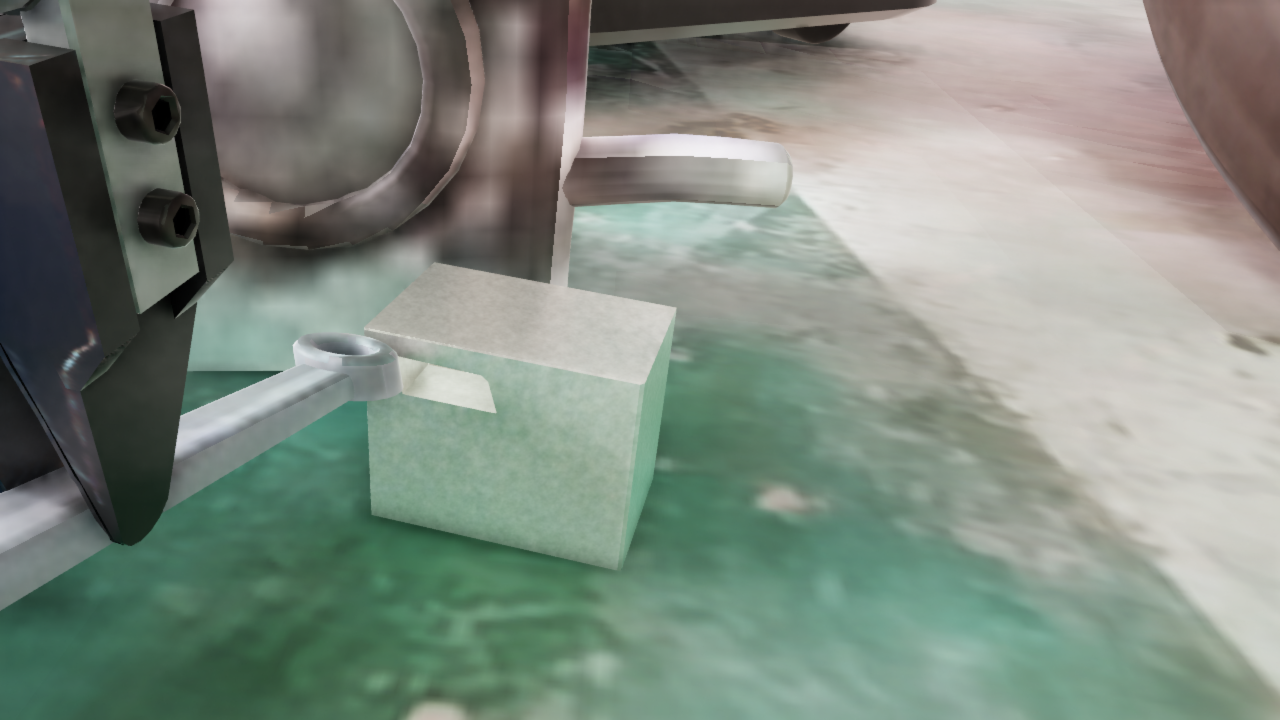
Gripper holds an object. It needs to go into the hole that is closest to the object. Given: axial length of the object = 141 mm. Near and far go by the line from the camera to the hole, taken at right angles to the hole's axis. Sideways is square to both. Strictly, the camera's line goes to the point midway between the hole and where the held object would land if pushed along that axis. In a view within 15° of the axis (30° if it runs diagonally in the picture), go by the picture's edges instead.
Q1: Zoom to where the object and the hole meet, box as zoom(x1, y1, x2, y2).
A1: zoom(20, 170, 560, 710)
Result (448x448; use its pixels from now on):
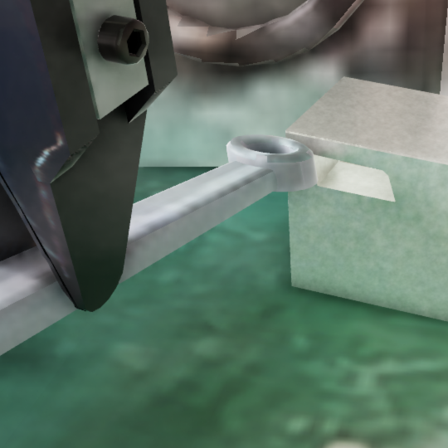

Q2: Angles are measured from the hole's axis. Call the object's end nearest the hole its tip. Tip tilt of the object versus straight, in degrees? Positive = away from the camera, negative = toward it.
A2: +12°

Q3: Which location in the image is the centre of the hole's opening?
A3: [352, 177]

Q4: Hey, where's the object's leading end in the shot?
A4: [290, 151]

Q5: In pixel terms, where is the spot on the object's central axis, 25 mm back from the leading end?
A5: [234, 178]

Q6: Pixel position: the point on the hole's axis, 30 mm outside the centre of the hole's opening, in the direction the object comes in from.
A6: [295, 248]

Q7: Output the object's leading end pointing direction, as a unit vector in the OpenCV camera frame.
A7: [0.18, -0.23, 0.96]

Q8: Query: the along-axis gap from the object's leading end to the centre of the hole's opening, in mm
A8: 2.1

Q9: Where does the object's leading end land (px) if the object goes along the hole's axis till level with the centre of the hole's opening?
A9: [294, 147]
